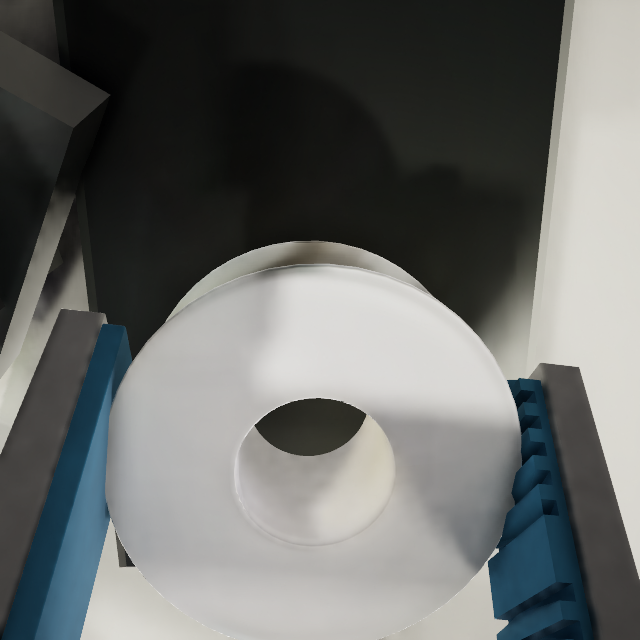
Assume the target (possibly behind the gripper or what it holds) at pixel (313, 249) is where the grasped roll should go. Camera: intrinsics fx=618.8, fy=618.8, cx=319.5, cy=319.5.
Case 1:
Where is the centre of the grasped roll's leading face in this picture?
(308, 400)
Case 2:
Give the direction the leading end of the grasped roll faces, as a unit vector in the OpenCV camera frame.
[-0.05, -0.24, 0.97]
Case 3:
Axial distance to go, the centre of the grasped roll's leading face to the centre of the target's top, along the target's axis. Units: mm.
Unclear when looking along the axis: roughly 17 to 31 mm. A look from the side would help.
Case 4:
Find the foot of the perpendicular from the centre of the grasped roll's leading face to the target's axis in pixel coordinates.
(314, 292)
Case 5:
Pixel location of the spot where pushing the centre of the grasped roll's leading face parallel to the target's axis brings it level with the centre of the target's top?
(308, 338)
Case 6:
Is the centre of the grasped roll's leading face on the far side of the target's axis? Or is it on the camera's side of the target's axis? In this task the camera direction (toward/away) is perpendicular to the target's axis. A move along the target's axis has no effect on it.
Far side
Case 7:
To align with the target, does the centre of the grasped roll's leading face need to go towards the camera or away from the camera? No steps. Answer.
Towards
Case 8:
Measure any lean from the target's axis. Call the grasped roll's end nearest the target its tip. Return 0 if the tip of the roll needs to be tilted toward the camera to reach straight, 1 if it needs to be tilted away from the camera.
0
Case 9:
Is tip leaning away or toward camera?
away
